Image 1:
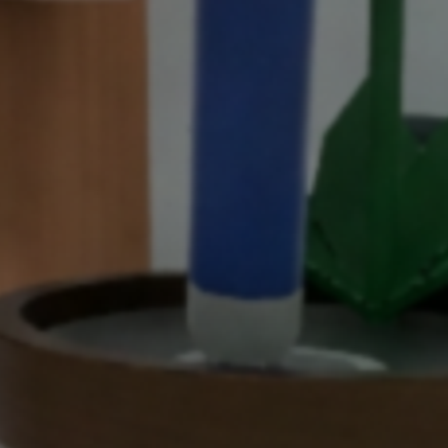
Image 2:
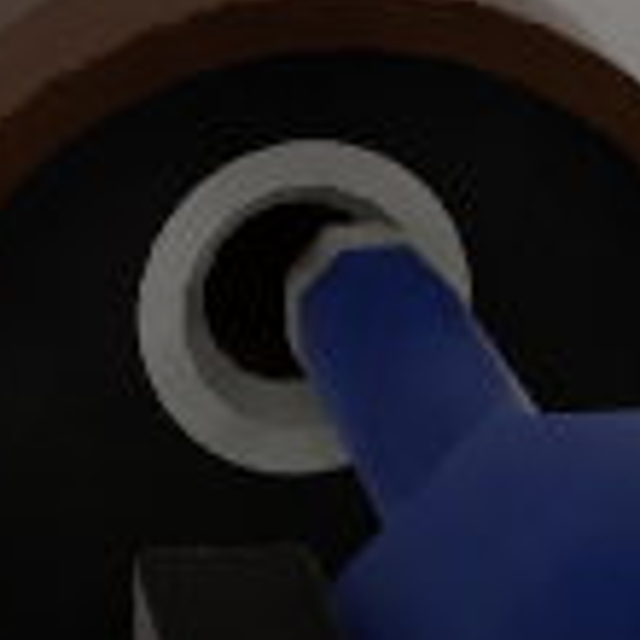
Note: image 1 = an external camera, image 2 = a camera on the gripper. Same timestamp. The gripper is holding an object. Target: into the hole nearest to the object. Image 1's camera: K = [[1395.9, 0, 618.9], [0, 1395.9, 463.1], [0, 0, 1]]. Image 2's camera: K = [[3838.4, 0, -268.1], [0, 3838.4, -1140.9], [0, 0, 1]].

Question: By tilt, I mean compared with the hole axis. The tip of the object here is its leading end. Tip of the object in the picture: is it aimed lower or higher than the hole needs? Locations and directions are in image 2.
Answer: lower

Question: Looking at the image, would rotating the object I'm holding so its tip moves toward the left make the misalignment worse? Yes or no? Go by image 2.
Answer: No

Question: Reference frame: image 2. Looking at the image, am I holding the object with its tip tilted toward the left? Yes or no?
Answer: No

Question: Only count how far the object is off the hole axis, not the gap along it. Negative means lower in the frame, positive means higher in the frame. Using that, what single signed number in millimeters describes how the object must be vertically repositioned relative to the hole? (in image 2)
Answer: -2 mm

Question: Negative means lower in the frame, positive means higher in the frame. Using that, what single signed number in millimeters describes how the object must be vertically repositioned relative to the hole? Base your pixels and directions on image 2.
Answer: -2 mm

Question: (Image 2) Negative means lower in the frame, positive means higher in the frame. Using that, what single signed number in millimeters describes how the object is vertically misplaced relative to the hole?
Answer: +2 mm

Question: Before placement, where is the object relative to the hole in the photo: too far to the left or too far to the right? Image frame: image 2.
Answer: It's too far to the right.

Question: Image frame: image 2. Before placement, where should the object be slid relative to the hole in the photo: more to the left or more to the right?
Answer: It should be slid more to the left.

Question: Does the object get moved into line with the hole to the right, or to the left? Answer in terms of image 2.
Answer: left
